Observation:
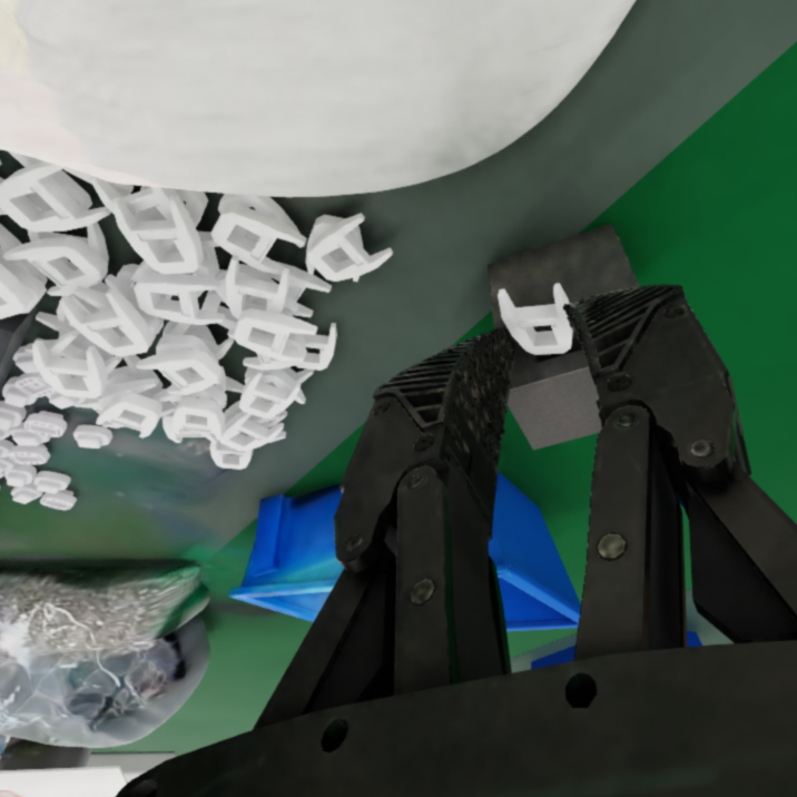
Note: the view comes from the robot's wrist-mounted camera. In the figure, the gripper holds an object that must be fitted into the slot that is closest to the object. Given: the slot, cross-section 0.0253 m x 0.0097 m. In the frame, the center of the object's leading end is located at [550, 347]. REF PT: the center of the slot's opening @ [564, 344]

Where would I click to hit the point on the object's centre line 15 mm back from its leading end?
[540, 321]
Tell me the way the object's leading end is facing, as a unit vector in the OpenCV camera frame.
[0.30, 0.59, 0.75]
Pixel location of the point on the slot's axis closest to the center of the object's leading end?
[563, 342]
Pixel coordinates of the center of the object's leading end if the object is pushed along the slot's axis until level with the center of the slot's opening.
[551, 350]
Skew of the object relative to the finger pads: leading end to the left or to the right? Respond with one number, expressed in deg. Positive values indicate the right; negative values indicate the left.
-3.4
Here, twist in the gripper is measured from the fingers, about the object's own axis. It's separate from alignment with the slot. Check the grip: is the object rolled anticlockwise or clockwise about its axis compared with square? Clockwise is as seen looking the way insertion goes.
clockwise
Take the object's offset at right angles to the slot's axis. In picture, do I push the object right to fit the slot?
Yes
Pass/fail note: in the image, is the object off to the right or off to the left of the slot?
Off to the left
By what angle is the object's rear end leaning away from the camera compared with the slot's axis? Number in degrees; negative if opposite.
-3.7
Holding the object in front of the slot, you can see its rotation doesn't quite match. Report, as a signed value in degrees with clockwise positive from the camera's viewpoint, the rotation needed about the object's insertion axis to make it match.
-16.7 degrees
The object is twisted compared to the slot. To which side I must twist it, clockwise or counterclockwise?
Counterclockwise
